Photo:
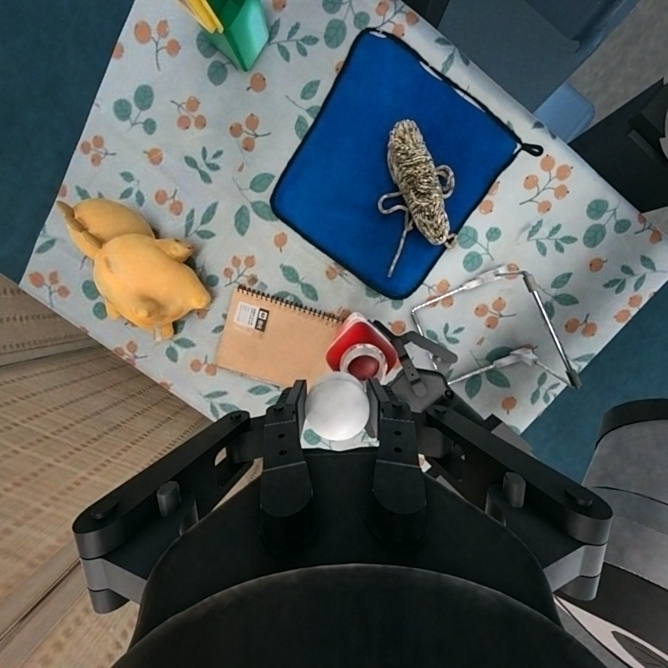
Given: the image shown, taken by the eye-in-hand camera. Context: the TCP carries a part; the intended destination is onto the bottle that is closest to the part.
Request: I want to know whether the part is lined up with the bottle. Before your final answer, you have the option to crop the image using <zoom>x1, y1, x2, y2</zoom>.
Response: <zoom>250, 290, 400, 440</zoom>
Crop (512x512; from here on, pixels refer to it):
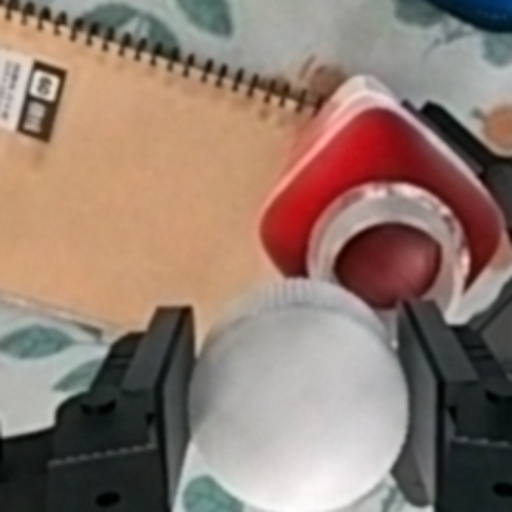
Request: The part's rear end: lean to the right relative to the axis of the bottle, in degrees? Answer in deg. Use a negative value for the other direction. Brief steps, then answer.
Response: Leading end at (297, 377)
10 mm back along its center line: (297, 397)
If it were straight, that would be at (294, 401)
The difference has a component of 3.2 px to the right
At about 5.29 px/mm, that's 3.2 / 5.29 = 0.6 mm
Its rear end leans asin(0.6 / 10) = 3° that way, so its leading end points to the left
Answer: 3
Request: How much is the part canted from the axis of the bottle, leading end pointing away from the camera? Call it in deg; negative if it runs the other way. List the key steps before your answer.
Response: If it were straight, the part would be seen about 25° from end-on
It's seen about 21° from end-on
Its rear end leans 25 - 21 = 4° nearer to the camera, so its leading end points further from the camera
Answer: 4
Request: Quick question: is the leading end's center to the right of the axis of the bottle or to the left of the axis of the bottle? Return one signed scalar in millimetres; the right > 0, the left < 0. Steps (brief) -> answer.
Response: Leading end at (297, 377), bottle at (392, 283)
Gap along the axis ≈ 29.1 mm
Pushed straight on, it lands at (302, 322)
Its miss has a component of 91.6 px to the left
Scale that way ≈ 4.26 px/mm
Offset = 91.6 / 4.26 = 21.5 mm
Answer: -21.5
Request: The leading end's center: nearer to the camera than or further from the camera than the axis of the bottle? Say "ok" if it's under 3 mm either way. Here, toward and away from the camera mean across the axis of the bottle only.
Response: further
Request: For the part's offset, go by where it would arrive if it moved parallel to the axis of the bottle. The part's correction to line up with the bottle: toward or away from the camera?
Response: Toward
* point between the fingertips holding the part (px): (297, 361)
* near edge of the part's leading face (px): (290, 277)
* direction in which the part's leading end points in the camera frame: [0.00, -0.10, 1.00]
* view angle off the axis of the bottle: 19 deg
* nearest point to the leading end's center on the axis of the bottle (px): (403, 331)
